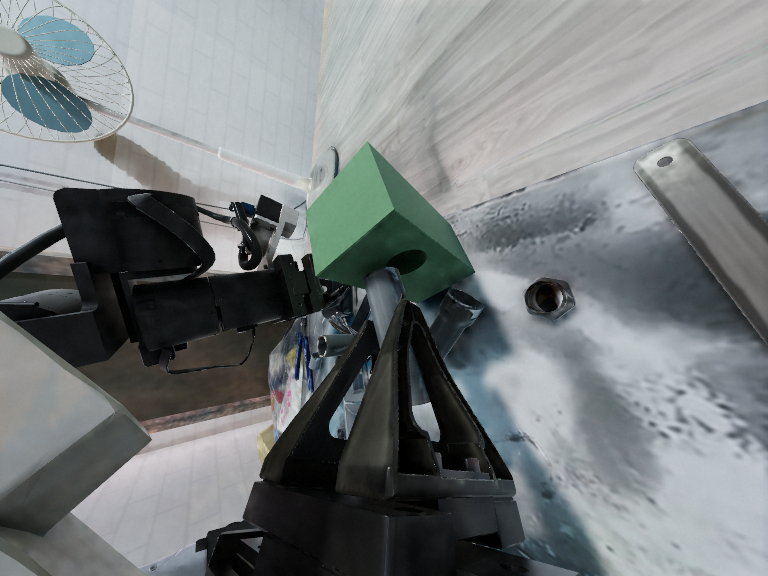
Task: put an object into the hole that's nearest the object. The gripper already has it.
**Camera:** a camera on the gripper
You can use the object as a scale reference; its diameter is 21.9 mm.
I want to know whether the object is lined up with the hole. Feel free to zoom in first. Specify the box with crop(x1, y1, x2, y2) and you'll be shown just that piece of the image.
crop(280, 180, 490, 390)
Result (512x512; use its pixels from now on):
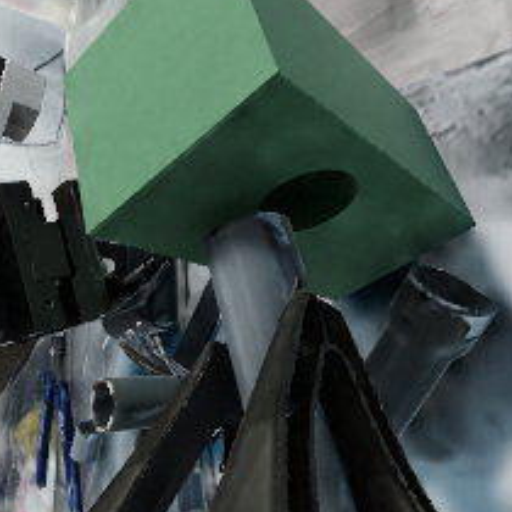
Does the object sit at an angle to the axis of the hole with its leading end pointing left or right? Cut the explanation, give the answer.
right
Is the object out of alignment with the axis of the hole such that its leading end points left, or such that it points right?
right
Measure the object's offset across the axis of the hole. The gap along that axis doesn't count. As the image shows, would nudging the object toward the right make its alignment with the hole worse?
No
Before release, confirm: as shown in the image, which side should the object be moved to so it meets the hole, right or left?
Right
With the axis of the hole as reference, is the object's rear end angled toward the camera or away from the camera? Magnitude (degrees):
away, 7 degrees
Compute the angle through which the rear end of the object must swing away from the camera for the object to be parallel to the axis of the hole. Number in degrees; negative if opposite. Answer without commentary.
-7
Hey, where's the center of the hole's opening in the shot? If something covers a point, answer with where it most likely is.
[307, 203]
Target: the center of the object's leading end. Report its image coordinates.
[245, 230]
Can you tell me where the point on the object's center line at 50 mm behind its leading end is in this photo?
[303, 437]
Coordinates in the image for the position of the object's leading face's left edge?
[203, 243]
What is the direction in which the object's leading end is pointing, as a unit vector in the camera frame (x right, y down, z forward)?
[-0.25, -0.91, 0.33]
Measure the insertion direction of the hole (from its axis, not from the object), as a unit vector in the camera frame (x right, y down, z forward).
[-0.26, -0.86, 0.44]
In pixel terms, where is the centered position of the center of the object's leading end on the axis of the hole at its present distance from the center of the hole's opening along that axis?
[310, 212]
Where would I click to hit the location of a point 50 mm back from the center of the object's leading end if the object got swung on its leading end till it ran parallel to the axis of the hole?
[306, 434]
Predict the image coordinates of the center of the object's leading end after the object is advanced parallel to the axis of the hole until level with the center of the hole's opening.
[242, 221]
